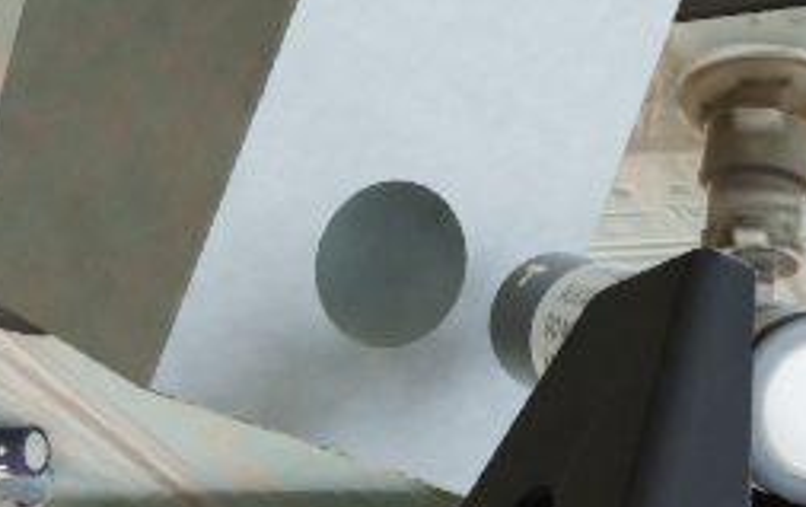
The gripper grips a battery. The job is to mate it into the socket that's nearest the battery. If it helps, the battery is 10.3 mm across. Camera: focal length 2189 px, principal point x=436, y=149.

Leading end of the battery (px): x=548, y=320
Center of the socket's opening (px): x=392, y=264
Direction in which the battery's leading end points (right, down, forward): [-0.28, -0.03, 0.96]
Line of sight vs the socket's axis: 28°
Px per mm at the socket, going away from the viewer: 11.9
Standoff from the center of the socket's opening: 9 mm
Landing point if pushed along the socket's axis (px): x=486, y=298
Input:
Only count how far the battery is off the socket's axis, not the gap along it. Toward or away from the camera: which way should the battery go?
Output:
Toward the camera
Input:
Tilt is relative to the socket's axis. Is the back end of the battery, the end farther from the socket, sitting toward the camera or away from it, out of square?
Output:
Toward the camera
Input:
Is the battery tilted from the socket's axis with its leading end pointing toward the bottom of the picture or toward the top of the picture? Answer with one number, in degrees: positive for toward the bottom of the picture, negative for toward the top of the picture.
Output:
0
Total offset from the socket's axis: 9 mm
